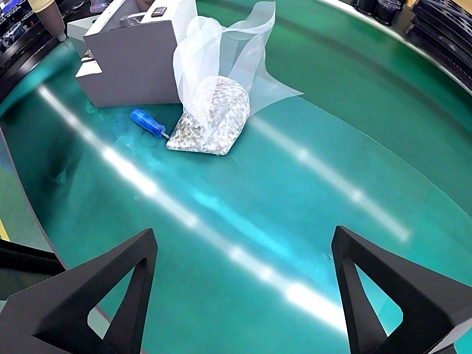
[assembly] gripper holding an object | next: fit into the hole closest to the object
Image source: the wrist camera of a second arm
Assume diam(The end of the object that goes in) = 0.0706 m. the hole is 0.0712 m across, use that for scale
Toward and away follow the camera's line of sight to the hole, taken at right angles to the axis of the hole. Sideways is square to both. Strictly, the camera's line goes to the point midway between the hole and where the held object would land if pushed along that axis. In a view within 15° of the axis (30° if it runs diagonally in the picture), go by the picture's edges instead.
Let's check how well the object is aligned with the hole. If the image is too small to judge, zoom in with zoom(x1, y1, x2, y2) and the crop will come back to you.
zoom(40, 0, 140, 100)
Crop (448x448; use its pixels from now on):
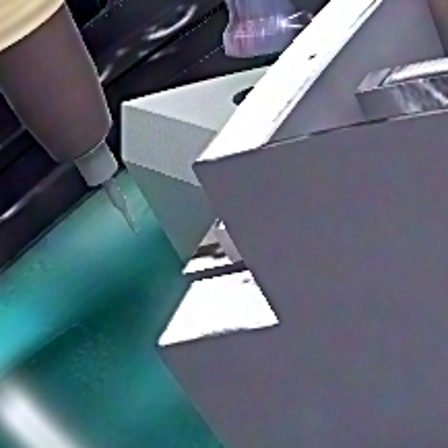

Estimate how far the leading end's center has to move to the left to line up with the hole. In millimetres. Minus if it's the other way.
-5.0

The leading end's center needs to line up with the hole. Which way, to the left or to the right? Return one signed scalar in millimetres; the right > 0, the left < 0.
5.0

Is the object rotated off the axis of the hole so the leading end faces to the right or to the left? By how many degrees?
Right, 9°

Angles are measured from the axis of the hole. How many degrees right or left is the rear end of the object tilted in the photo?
9° left.

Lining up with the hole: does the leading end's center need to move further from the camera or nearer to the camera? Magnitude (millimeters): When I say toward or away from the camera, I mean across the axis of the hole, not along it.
Can't tell exactly from this view: somewhere between 1.0 mm nearer and 19.0 mm further. A closer look or another angle would help.

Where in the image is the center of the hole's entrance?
(298, 94)

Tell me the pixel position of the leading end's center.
(293, 40)

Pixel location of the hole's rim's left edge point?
(232, 98)

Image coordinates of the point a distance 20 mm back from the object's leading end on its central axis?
(290, 3)

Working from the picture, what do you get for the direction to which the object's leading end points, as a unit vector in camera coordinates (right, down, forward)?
[-0.12, 0.64, 0.76]

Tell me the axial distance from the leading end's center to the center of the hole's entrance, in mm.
33.0 mm

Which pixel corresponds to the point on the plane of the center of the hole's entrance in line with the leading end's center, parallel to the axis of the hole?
(288, 100)
